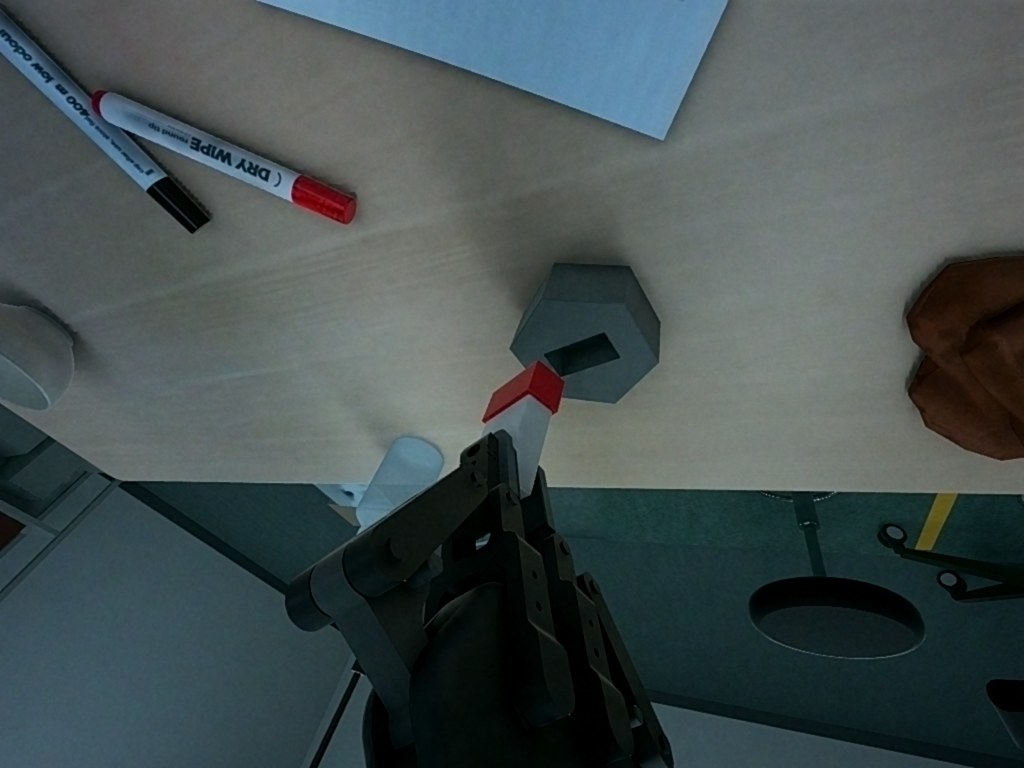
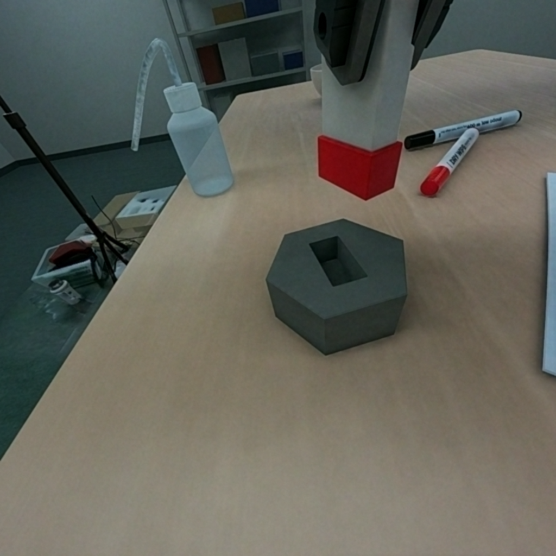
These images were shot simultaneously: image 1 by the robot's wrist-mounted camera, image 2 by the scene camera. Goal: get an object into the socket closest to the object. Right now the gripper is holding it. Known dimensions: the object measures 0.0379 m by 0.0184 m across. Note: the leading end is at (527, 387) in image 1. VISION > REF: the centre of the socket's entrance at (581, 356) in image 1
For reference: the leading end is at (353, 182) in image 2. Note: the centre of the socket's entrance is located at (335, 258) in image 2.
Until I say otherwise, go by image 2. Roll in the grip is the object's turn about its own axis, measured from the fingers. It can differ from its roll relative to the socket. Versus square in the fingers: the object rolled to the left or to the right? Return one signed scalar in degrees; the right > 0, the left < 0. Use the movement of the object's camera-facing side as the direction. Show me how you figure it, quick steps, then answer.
Across its leading end, its midline runs from (339, 188) to (366, 176)
Square in the fingers, that would run from (337, 186) to (369, 177)
So it's rolled about 12° to the right
Answer: 12

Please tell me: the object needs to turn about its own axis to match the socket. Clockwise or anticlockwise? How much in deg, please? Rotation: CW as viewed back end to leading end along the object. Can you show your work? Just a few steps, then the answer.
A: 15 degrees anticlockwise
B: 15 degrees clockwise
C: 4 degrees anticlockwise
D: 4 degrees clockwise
Across its leading end, its midline runs from (339, 188) to (366, 176)
Matched to the socket, that would run from (336, 186) to (369, 178)
So it's rolled about 15° anticlockwise
Answer: B

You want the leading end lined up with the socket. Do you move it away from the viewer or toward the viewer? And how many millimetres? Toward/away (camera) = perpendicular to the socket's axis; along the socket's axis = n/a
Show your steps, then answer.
Image 2: leading end at (353, 182), socket at (335, 258)
Image 1: leading end at (527, 387), socket at (581, 356)
Let g be the gap along the axis, d the offset away from image 2's camera, and s the offset to the right in image 2
s ≈ 7.7 mm
In image 2 it looks 40.1 mm out along the axis: 0.74 g + 0.67 d - 0.02 s = 40.1
In image 1 it looks -22.9 mm across the axis (right is positive): -0.97 d - 0.23 s = -22.9
Solving: g = 34.7 mm, d = 21.8 mm
Answer: 21.8 mm toward
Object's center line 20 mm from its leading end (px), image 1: (518, 415)
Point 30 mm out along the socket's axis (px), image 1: (572, 393)
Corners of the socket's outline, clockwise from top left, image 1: (542, 354), (604, 331), (621, 357), (560, 377)
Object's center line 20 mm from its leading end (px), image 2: (356, 141)
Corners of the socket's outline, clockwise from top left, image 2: (308, 243), (337, 235), (368, 276), (332, 287)
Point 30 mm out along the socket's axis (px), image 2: (336, 212)
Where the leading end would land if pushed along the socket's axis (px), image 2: (349, 235)
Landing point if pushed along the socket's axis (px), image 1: (541, 344)
